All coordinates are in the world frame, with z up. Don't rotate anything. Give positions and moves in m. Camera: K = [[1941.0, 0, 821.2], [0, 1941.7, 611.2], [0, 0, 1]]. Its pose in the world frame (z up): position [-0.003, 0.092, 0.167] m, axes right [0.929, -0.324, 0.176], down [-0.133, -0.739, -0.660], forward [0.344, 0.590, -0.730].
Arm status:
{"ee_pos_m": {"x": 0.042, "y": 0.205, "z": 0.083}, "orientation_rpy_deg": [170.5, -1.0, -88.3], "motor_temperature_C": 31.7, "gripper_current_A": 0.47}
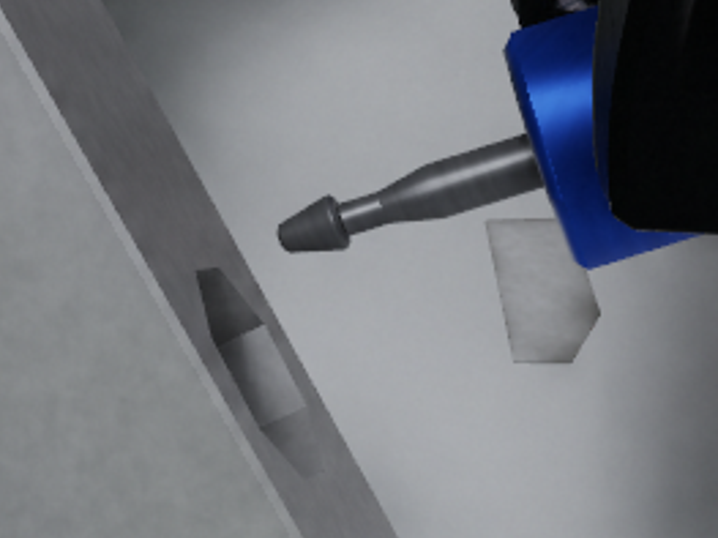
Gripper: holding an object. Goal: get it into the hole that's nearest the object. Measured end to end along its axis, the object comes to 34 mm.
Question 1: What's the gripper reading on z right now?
0.083 m
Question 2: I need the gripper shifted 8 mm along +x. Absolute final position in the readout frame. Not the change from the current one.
{"x": 0.050, "y": 0.205, "z": 0.083}
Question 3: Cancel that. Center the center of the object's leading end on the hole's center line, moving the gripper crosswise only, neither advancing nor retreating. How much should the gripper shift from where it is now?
{"x": 0.002, "y": -0.007, "z": -0.004}
